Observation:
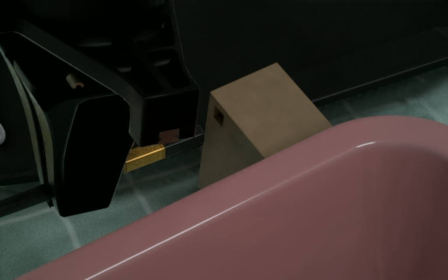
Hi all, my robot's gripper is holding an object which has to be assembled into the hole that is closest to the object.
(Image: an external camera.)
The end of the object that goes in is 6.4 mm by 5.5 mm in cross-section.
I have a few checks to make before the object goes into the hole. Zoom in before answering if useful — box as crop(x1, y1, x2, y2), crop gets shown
crop(120, 70, 230, 180)
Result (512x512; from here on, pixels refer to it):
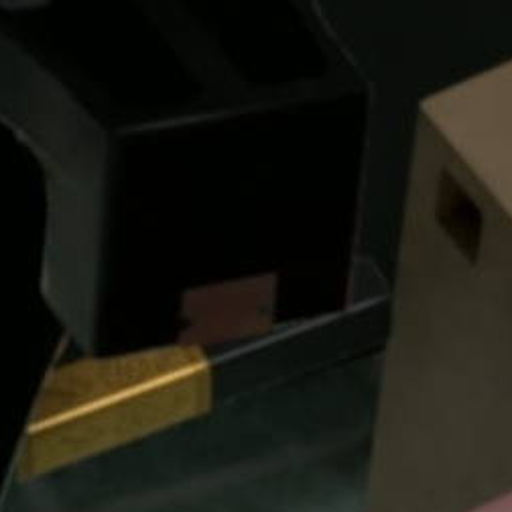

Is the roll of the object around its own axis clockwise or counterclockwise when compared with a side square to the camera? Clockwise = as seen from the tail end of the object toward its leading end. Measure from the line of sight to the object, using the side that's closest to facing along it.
counterclockwise
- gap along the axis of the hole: 8.0 mm
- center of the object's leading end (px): (382, 296)
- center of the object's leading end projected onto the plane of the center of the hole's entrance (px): (459, 261)

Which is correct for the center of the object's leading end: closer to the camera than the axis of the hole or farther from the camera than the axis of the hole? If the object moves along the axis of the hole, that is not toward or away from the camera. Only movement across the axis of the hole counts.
farther

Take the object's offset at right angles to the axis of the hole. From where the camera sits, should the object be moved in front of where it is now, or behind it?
in front
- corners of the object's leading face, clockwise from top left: (369, 250), (398, 295), (396, 341), (368, 297)
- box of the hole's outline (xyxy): [433, 161, 484, 270]

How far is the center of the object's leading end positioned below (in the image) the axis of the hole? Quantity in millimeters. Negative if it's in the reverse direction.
3.6

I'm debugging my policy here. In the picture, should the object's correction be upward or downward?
Upward

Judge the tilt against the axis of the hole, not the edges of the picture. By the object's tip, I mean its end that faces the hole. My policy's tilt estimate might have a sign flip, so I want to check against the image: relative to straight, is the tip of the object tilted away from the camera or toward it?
The tip is tilted toward the camera.

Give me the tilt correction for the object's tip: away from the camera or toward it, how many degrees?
Away from the camera, 6°

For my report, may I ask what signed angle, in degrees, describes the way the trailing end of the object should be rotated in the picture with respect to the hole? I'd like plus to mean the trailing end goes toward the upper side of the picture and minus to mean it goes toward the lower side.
-4°

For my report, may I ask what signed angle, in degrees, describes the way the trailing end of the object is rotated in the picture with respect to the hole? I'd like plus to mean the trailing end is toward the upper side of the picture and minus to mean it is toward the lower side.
+4°
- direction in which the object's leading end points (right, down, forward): [0.89, -0.34, 0.31]
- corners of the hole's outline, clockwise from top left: (441, 161), (484, 214), (476, 270), (433, 218)
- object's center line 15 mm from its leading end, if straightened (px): (237, 363)
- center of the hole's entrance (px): (458, 216)
